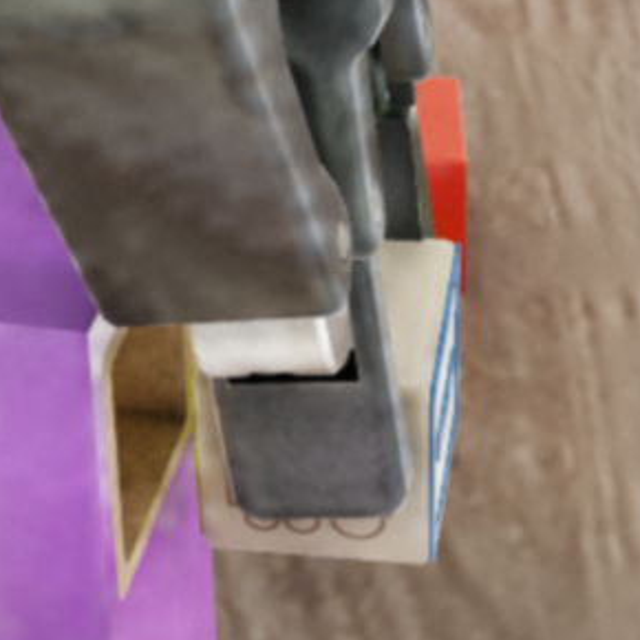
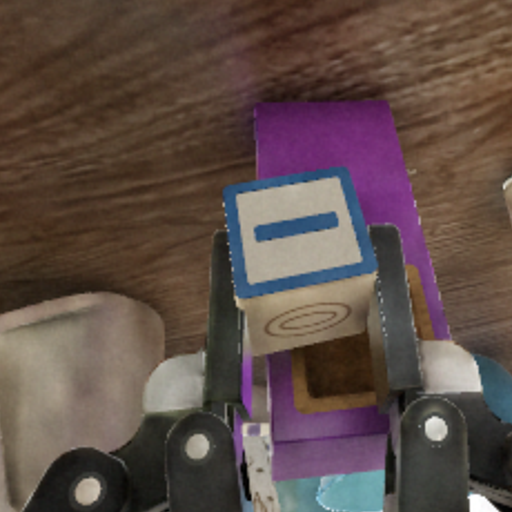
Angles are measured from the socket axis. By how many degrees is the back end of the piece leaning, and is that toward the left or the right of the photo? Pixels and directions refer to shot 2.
4°, toward the left.

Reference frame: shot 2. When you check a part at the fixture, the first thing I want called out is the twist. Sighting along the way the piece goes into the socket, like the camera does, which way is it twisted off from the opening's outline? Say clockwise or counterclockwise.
counterclockwise

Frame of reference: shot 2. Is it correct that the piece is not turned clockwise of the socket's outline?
Yes

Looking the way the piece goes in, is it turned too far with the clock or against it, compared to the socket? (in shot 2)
Against it

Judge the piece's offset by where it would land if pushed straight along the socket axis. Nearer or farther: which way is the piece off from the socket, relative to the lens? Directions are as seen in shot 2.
Farther

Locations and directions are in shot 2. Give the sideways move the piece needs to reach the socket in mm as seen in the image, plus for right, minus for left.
+18 mm
